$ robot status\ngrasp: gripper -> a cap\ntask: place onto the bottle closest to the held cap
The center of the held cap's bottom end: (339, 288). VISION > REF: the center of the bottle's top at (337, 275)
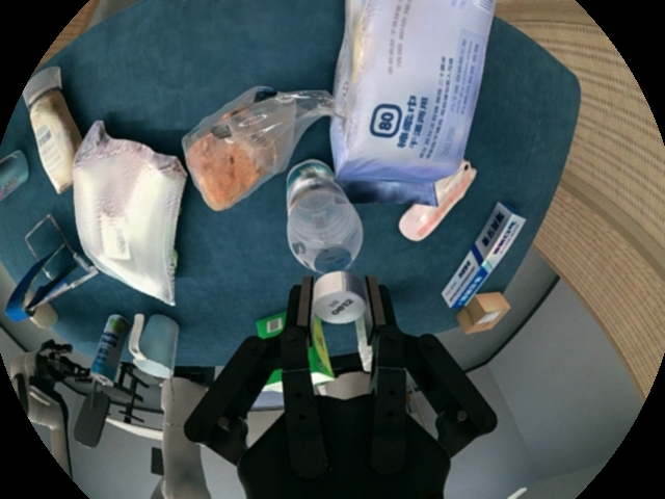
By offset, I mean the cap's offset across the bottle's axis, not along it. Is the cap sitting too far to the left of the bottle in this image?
Yes

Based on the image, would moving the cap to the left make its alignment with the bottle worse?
Yes

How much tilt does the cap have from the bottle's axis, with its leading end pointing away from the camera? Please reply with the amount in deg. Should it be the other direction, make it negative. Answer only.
2.6

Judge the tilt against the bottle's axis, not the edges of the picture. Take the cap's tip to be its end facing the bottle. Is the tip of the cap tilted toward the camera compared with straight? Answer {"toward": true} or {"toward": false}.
{"toward": false}

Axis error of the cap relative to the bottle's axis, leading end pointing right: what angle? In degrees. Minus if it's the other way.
9.8

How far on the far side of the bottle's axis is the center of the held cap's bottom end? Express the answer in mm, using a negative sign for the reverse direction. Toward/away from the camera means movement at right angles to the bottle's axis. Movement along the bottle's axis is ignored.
3.3

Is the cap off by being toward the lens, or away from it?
Away from the lens, 3.3 mm.

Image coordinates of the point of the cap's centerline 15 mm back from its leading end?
(339, 308)

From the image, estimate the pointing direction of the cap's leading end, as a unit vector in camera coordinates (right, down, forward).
[-0.01, -0.62, 0.79]

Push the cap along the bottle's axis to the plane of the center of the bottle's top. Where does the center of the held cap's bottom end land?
(336, 279)

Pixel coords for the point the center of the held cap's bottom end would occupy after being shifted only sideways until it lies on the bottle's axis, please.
(339, 284)

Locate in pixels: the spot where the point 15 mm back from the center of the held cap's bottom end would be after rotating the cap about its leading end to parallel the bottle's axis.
(344, 307)

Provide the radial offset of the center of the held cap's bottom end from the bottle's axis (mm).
3.4 mm

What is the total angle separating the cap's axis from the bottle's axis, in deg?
10.1°
